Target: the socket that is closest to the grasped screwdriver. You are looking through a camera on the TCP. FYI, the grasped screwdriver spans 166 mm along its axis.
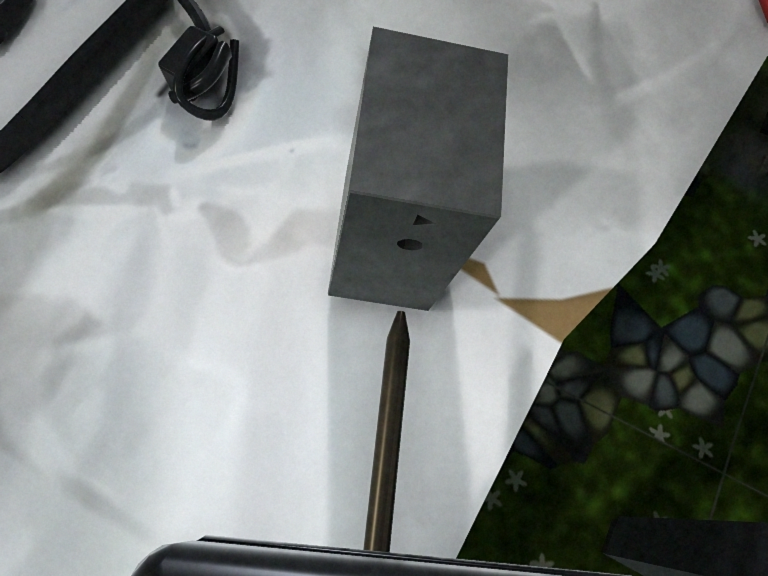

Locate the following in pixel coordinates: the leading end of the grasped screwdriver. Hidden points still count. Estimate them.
[401, 311]
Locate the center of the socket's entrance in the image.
[410, 244]
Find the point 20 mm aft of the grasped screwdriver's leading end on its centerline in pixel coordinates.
[392, 395]
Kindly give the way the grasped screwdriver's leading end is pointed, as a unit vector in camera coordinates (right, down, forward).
[0.11, -0.95, 0.30]
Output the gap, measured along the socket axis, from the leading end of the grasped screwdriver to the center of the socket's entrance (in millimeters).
16.9 mm
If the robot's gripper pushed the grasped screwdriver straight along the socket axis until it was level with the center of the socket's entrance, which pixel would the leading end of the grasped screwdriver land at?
[407, 248]
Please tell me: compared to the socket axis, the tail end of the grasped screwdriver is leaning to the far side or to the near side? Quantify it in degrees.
Far side, 3 degrees
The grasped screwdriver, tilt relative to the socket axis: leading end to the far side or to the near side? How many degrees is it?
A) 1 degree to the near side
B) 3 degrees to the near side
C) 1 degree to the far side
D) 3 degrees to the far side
B
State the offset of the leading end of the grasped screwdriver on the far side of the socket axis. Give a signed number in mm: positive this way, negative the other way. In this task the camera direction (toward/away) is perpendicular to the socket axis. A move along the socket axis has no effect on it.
2.2
